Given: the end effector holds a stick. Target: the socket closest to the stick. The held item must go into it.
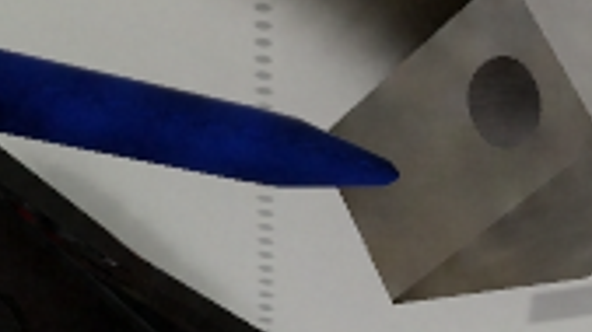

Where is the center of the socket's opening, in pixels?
(503, 102)
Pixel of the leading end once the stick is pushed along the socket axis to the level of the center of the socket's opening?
(456, 170)
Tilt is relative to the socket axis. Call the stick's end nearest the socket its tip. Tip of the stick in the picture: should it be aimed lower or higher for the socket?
higher
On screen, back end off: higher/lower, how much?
Higher, 12°
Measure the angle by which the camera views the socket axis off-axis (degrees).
39°
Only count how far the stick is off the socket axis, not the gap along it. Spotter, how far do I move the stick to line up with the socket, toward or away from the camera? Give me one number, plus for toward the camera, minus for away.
+6.1 mm
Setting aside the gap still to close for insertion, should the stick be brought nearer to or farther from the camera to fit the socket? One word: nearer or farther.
nearer
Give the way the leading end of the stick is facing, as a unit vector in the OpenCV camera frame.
[0.84, 0.25, 0.48]
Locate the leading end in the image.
(395, 175)
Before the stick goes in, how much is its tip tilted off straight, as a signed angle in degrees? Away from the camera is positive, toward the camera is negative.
-5°
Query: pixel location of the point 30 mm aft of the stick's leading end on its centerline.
(114, 115)
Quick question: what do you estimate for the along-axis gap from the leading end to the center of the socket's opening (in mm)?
8.2 mm
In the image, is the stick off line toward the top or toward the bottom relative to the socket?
Toward the bottom
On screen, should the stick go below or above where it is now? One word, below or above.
above
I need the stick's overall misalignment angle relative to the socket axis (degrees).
13°
